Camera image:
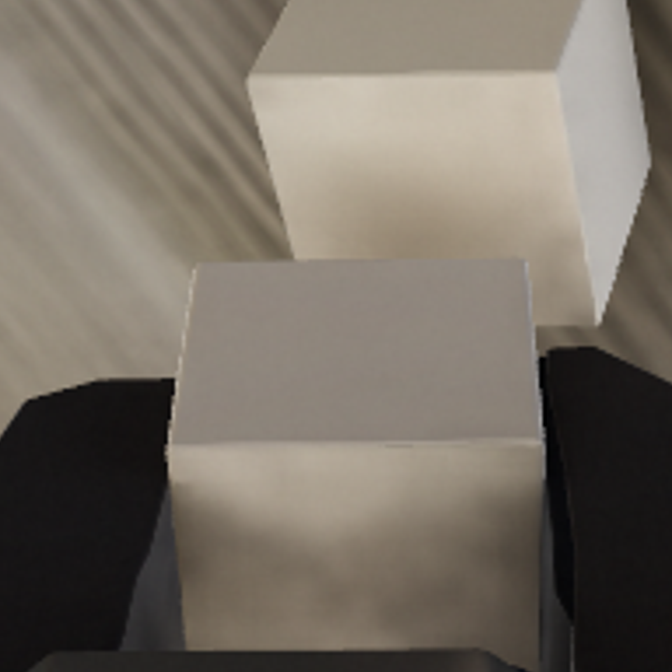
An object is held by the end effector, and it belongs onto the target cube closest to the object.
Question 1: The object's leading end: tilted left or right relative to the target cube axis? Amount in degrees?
12 degrees left

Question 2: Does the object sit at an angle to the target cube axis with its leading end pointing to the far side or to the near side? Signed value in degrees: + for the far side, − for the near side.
13

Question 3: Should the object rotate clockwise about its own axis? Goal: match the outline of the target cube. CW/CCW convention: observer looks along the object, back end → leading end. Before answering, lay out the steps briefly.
Across its leading end, its midline runs from (205, 401) to (526, 396)
Matched to the target cube, that would run from (208, 421) to (525, 375)
So it's rolled about 9° clockwise
=> no

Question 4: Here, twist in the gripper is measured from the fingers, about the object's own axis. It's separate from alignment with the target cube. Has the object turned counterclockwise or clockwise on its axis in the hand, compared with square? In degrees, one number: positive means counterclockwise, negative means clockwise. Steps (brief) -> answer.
Across its leading end, its midline runs from (205, 401) to (526, 396)
Square in the fingers, that would run from (205, 401) to (526, 396)
So it's rolled about 0°
=> 0

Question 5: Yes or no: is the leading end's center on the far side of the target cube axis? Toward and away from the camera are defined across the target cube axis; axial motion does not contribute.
yes

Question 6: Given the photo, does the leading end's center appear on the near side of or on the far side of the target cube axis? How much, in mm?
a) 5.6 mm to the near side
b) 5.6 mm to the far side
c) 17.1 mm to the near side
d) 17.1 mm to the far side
b
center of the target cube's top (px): (425, 208)
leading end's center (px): (366, 398)
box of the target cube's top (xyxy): [239, 73, 602, 335]
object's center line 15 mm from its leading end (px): (364, 498)
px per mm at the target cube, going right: 10.5
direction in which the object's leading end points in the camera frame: [-0.02, -0.56, 0.83]
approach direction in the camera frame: [0.25, -0.66, 0.71]
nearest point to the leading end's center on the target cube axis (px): (363, 349)
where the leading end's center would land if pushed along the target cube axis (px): (425, 256)
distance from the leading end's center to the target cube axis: 6.0 mm
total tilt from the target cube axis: 18 degrees
